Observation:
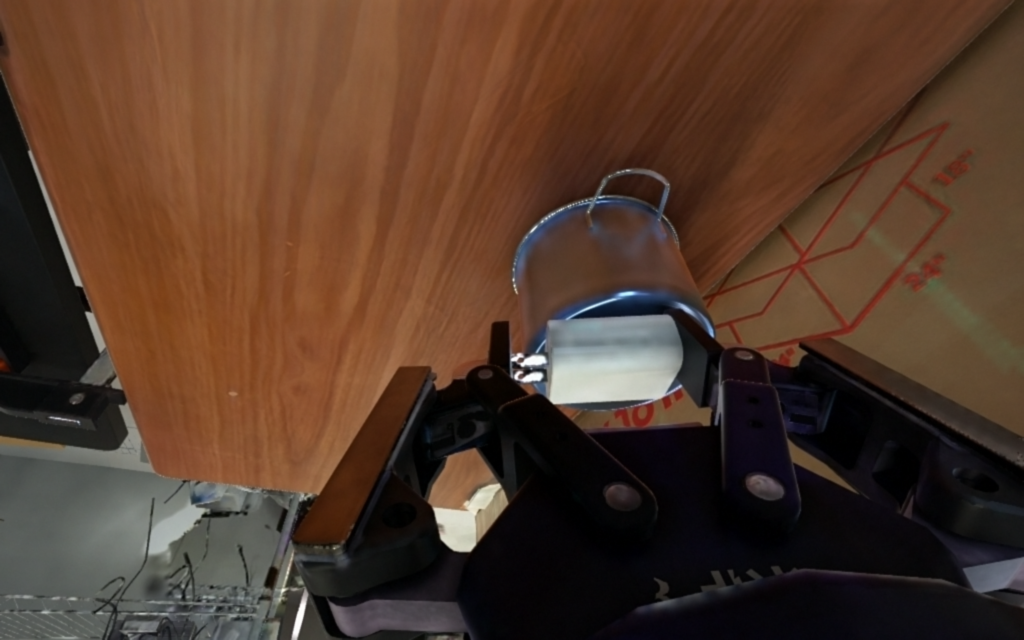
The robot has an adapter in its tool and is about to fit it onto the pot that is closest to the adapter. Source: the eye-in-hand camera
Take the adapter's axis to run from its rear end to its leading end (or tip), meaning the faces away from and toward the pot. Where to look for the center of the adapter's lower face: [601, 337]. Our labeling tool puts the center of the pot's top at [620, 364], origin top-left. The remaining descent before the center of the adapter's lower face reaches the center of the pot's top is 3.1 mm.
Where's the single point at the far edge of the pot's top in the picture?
[631, 409]
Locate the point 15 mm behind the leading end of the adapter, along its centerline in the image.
[607, 368]
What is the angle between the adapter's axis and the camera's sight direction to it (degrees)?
57.0
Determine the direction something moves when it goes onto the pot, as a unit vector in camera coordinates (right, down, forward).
[-0.04, -0.73, 0.68]
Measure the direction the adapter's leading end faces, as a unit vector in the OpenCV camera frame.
[-0.04, -0.80, 0.60]
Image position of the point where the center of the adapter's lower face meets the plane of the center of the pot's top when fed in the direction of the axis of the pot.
[600, 331]
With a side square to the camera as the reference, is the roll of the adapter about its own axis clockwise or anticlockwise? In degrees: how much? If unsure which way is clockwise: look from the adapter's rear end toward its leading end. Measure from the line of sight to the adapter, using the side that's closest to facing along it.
15.0° clockwise
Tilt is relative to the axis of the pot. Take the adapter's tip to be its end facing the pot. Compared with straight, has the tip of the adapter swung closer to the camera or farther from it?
closer
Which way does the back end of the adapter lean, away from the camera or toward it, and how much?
Away from the camera, 6.1 degrees.
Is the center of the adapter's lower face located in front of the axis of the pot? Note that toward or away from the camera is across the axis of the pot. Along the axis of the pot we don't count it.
Yes
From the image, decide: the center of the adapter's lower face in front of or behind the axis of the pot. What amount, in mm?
27 mm in front
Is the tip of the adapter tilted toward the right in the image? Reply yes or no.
yes
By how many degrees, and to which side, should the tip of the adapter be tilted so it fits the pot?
1.9° to the left
